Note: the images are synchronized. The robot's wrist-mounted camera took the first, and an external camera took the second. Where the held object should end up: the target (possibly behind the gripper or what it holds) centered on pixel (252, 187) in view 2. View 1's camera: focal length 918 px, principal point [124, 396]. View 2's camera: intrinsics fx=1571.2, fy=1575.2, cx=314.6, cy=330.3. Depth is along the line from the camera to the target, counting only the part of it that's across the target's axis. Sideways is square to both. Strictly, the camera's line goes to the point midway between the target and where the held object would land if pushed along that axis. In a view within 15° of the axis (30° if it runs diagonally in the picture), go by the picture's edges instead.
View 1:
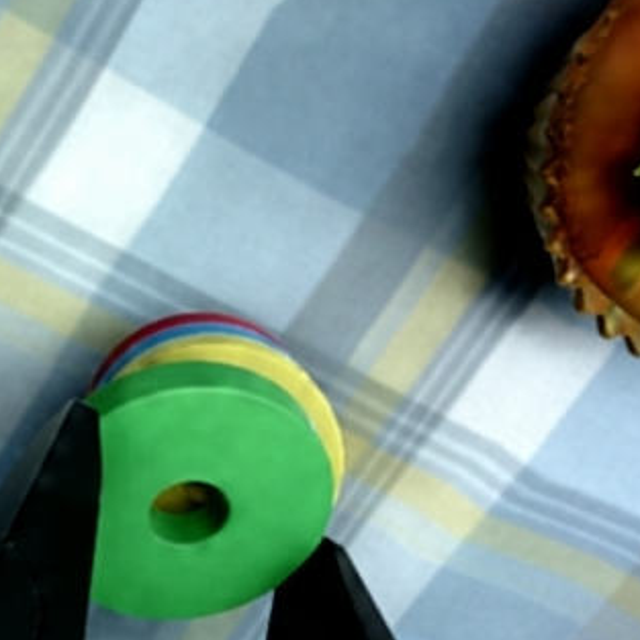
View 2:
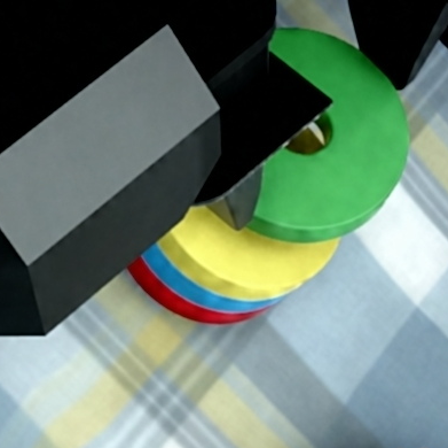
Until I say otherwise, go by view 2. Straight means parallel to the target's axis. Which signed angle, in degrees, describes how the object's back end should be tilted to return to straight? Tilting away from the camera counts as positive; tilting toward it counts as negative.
+11°

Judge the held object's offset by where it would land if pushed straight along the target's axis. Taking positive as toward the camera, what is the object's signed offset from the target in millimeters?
-7 mm

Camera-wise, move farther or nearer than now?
Nearer

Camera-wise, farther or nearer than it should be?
Farther

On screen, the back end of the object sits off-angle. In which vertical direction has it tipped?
Up

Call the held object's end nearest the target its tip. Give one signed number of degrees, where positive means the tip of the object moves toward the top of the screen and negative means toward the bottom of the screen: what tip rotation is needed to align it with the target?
10

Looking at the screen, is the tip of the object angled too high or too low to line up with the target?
Too low

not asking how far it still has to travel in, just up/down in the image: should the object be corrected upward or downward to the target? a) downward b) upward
a

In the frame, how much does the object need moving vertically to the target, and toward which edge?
1 mm, toward the bottom edge

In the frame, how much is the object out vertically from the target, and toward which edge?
1 mm, toward the top edge
